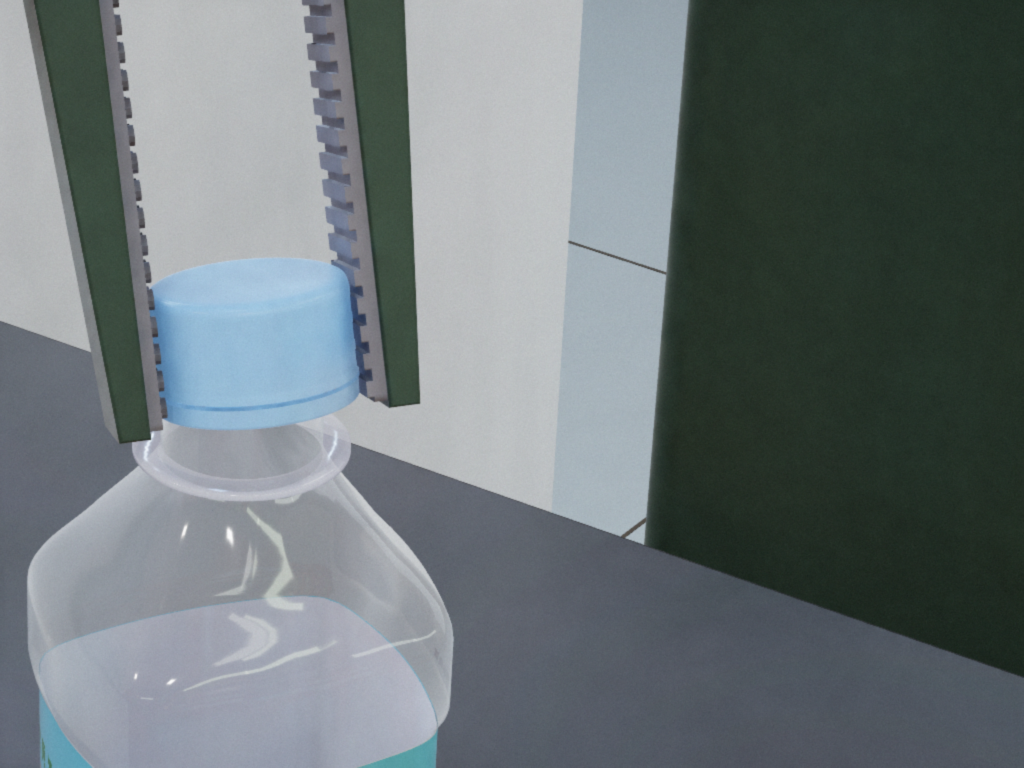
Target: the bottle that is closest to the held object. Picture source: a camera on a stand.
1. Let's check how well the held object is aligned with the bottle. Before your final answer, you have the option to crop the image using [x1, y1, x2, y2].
[0, 230, 500, 730]
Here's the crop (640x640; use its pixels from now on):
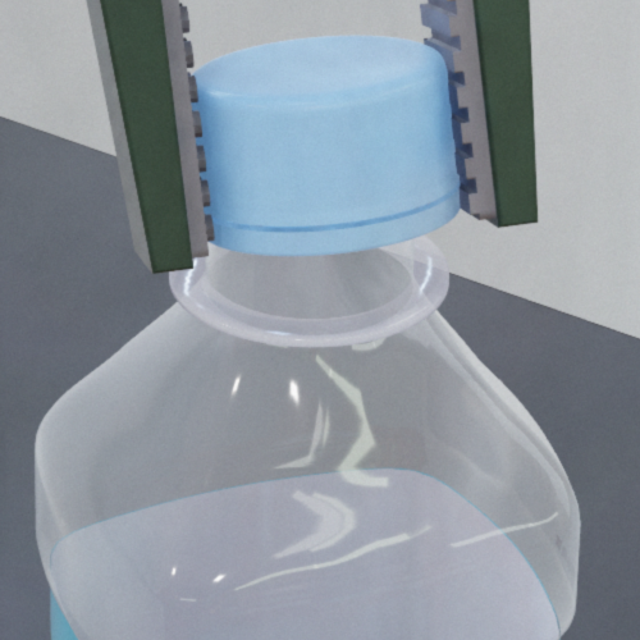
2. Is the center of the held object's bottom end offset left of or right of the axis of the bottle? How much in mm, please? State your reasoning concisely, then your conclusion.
Lower end at (329, 218), bottle at (309, 268)
Gap along the axis ≈ 7.3 mm
Pushed straight on, it lands at (328, 271)
Its miss has a component of 19.4 px right
Scale that way ≈ 8.36 px/mm
Offset = 19.4 / 8.36 = 2.3 mm
=> right, 2.3 mm
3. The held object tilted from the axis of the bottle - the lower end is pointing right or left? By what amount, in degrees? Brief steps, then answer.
Lower end at (329, 218)
10 mm back along its center line: (322, 137)
If it were straight, that would be at (331, 143)
The difference has a component of 9.4 px left
At about 8.48 px/mm, that's 9.4 / 8.48 = 1.1 mm
Its back end leans asin(1.1 / 10) = 6° that way, so its lower end points right
=> right, 6°
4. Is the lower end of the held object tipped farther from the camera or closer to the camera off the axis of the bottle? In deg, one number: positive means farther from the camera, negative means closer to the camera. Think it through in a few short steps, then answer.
If it were straight, the held object would be seen about 62° from end-on
It's seen about 74° from end-on
Its back end leans 74 - 62 = 12° farther from the camera, so its lower end points closer to the camera
=> -12
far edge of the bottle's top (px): (311, 202)
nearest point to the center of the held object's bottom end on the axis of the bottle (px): (310, 214)
